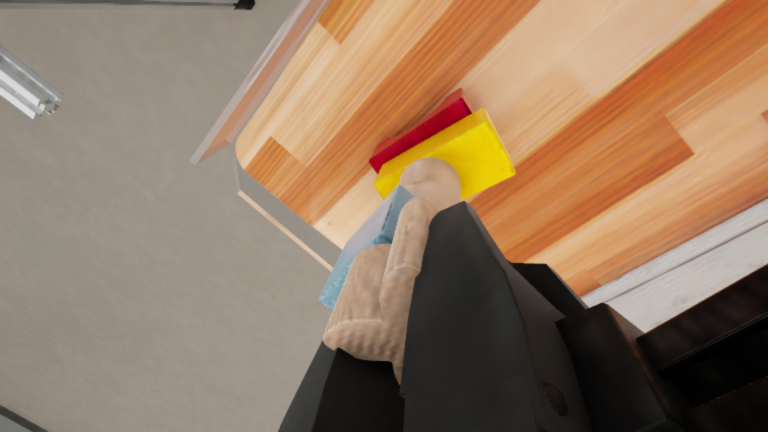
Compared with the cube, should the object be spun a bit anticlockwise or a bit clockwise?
clockwise
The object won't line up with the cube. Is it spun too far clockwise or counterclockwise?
It's spun 2° too far counterclockwise.
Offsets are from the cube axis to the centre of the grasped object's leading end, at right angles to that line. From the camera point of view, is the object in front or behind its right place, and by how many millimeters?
In front, 15 mm
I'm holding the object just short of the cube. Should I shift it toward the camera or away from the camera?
I should shift it away from the camera.
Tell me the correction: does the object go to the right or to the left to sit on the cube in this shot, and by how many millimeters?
To the left, 5 millimeters
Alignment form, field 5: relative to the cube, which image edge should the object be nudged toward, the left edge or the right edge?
Left edge
